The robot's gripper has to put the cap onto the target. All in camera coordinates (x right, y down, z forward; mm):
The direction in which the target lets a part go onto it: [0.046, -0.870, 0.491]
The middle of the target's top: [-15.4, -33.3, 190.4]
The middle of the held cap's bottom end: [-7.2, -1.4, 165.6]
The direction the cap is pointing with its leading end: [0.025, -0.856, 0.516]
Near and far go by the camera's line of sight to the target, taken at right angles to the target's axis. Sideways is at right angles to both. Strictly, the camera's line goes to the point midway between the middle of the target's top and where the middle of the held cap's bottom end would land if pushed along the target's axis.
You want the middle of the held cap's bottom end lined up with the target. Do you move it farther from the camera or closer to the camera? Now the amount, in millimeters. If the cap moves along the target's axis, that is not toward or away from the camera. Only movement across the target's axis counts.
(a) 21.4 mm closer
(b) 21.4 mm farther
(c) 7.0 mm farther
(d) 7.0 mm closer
c
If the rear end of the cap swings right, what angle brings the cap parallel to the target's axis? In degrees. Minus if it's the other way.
-1
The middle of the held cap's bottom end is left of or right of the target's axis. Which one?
Right
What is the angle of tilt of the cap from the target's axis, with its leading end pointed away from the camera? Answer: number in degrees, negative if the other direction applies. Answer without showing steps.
2
